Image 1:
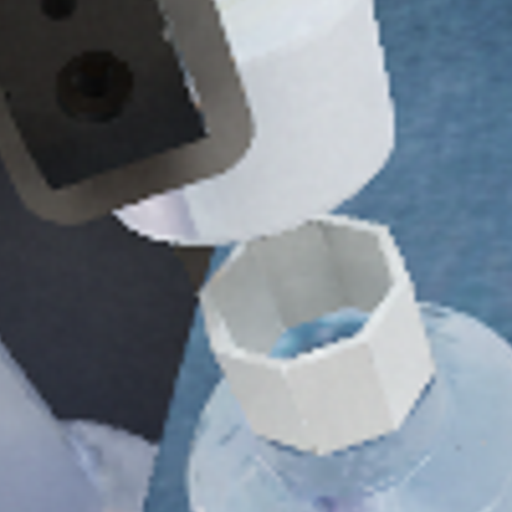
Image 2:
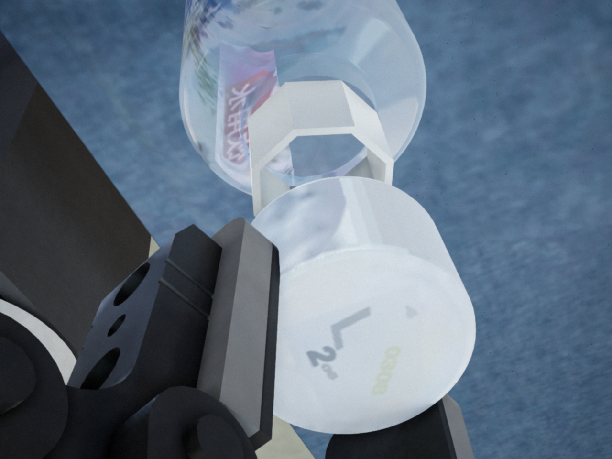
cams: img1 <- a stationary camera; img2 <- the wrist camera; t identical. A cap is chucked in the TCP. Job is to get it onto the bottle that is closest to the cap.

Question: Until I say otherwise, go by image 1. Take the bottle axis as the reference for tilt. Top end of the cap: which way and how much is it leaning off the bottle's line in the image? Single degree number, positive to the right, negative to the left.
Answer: 5°
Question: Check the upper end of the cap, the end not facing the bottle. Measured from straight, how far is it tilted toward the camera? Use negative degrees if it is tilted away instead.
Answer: -4°
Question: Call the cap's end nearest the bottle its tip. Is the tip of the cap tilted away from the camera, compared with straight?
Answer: No
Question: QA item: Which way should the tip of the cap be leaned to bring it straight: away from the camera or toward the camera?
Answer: The tip should be leaned 4° away from the camera.
